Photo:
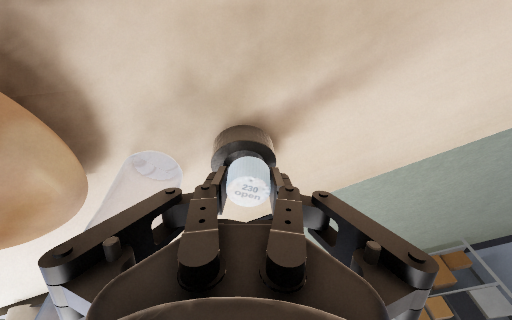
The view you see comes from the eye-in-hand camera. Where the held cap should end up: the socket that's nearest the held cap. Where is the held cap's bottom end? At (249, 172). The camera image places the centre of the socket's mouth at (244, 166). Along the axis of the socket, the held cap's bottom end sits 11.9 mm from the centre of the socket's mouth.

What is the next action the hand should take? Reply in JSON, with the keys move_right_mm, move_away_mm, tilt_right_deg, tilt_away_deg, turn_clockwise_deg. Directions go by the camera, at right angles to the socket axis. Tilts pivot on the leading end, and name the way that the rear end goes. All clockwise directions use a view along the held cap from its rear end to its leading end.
{"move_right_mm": -3.7, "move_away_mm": 3.9, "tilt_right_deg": 5, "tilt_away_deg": 8, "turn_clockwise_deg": 0}
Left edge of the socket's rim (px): (223, 167)
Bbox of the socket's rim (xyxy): [223, 150, 264, 179]
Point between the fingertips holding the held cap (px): (248, 180)
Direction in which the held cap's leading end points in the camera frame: [0.00, -0.59, 0.81]
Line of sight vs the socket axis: 45 deg
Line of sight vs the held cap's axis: 40 deg
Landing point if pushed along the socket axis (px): (248, 162)
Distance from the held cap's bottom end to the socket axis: 5.4 mm
